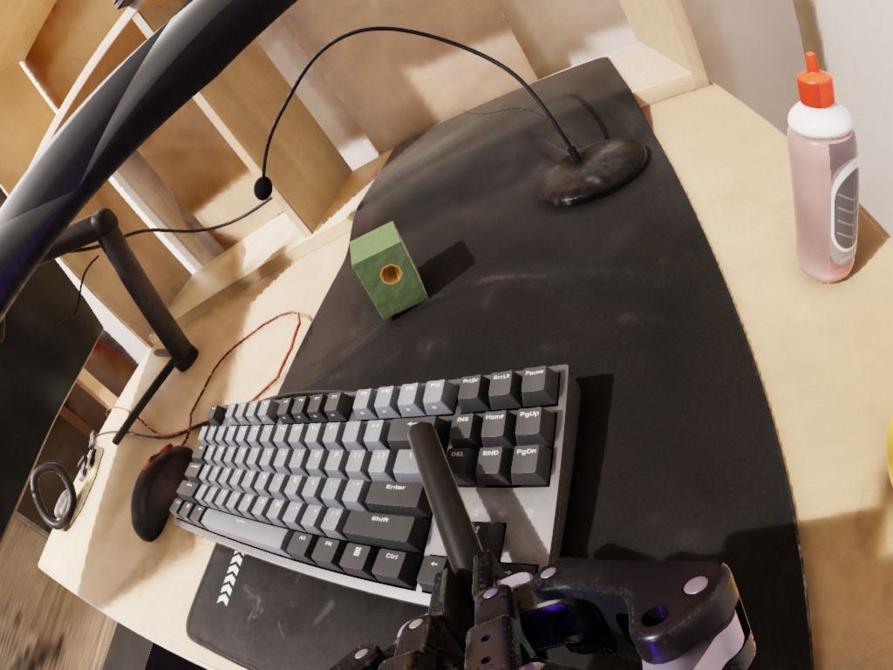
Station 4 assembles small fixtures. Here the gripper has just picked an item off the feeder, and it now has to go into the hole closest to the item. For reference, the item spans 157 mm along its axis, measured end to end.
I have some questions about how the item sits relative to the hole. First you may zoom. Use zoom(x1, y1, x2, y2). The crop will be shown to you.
zoom(200, 240, 550, 590)
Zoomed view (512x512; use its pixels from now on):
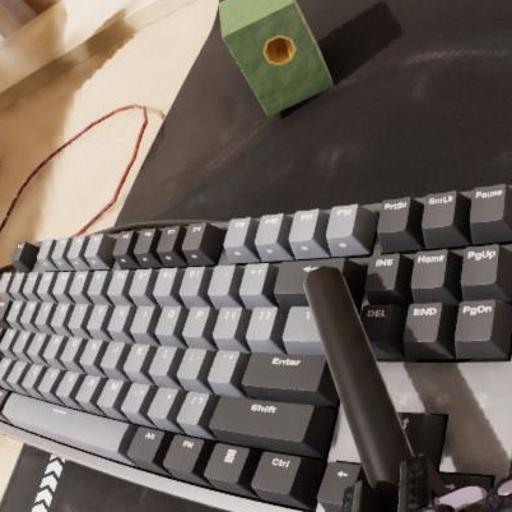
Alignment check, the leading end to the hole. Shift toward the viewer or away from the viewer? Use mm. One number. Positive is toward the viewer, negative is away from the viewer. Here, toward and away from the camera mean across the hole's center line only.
-3.9
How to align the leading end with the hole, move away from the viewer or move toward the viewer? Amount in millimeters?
Away, 3.9 mm
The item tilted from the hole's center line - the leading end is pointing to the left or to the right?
Left
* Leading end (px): (322, 278)
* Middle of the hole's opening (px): (279, 50)
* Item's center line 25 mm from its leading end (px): (341, 330)
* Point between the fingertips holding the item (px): (402, 500)
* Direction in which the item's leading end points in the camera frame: [-0.28, -0.54, 0.79]
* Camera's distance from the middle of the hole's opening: 39.0 cm
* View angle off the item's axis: 47°
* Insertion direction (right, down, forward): [-0.22, -0.55, 0.81]
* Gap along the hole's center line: 185.6 mm
